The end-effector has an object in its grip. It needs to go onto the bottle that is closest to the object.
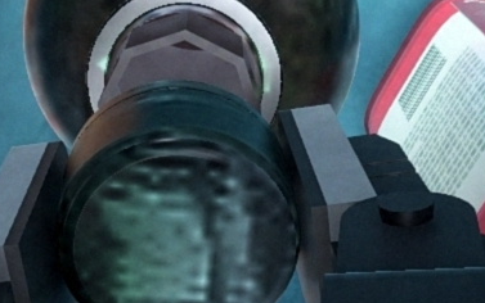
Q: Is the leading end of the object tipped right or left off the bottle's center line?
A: left
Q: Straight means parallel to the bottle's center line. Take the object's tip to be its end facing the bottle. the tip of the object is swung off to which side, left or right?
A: left
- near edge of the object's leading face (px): (189, 78)
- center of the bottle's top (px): (178, 111)
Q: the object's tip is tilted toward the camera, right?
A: yes
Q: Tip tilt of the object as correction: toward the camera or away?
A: As correction, the tip should be tilted 4° away from the camera.
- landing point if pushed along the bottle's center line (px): (180, 141)
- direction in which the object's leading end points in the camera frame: [0.03, -0.43, 0.90]
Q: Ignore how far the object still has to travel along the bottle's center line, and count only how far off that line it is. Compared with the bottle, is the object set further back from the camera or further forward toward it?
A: Further back
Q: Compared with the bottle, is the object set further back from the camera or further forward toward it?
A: Further back
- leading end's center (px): (176, 183)
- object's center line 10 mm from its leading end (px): (176, 216)
